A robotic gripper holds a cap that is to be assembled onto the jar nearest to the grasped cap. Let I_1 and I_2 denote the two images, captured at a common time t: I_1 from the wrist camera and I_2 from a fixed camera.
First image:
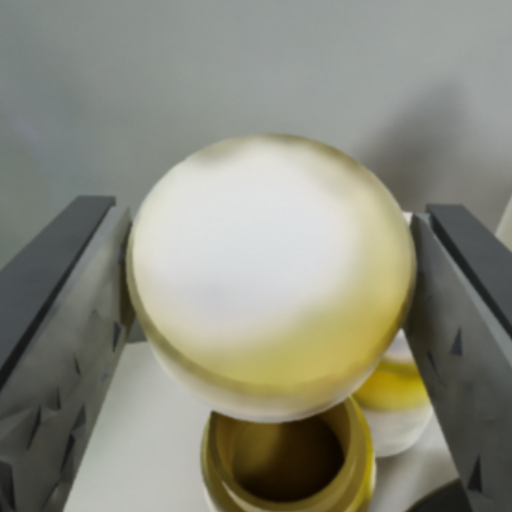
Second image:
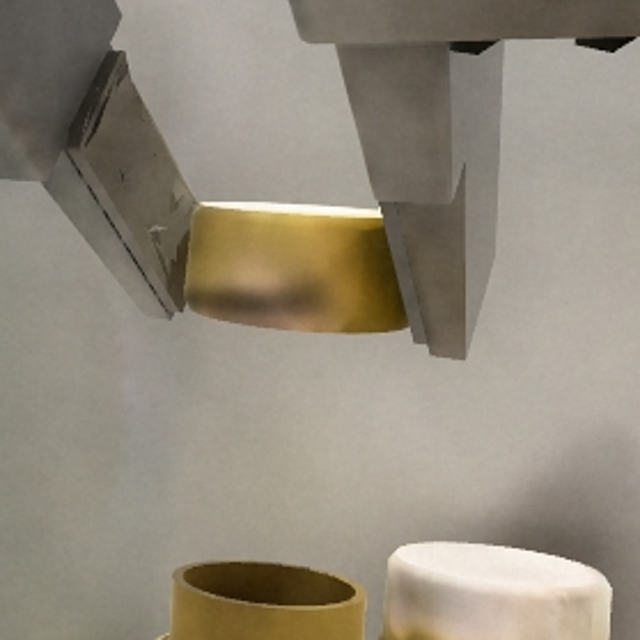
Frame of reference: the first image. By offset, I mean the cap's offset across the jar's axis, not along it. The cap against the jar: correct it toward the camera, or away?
toward the camera
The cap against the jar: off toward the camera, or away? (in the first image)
away
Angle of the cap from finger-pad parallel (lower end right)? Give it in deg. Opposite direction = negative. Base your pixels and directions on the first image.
0
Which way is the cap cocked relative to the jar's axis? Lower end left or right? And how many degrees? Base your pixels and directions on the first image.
4° left
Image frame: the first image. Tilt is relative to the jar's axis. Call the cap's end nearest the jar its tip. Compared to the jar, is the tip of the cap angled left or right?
Left.
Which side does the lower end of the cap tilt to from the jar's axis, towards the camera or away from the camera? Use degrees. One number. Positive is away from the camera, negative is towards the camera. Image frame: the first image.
9
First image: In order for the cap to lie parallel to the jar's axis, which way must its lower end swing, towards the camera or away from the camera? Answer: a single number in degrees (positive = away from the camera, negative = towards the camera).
-9
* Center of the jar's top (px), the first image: (283, 428)
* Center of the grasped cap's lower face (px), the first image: (268, 293)
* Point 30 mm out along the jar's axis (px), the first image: (272, 356)
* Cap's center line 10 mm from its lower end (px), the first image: (271, 260)
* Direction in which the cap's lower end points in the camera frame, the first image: [-0.03, 0.49, 0.87]
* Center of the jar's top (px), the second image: (267, 582)
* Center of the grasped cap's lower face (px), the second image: (297, 313)
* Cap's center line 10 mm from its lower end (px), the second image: (304, 241)
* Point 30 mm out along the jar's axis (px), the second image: (281, 365)
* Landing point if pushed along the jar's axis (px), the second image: (280, 575)
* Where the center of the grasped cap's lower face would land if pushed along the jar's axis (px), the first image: (282, 398)
